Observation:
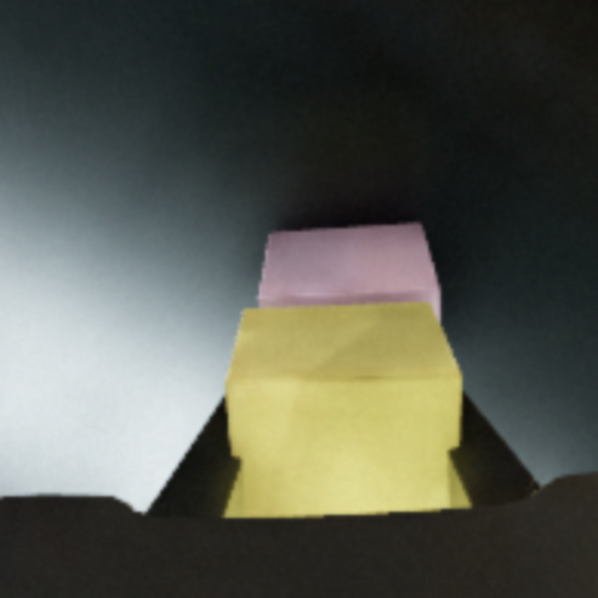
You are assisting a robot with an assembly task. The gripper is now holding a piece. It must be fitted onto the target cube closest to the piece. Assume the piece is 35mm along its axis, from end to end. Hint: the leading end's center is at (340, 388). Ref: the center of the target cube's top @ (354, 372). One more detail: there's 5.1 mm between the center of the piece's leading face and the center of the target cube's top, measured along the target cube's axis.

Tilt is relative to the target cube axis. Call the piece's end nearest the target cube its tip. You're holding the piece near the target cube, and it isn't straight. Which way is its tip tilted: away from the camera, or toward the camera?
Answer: away

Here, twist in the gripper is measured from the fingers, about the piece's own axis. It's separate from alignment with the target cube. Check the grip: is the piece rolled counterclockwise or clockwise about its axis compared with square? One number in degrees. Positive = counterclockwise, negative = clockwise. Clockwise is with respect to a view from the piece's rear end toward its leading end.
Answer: 0

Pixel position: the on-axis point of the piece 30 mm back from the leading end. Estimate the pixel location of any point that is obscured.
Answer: (344, 465)

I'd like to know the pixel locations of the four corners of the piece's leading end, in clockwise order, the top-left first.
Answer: (243, 307), (431, 299), (429, 462), (255, 469)

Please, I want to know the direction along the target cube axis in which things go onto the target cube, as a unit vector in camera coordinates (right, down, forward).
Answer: [0.04, -0.41, 0.91]

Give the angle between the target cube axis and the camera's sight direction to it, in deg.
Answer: 31 degrees

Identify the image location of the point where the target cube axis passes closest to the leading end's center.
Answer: (355, 386)

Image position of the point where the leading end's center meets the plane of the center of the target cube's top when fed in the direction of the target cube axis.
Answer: (339, 375)
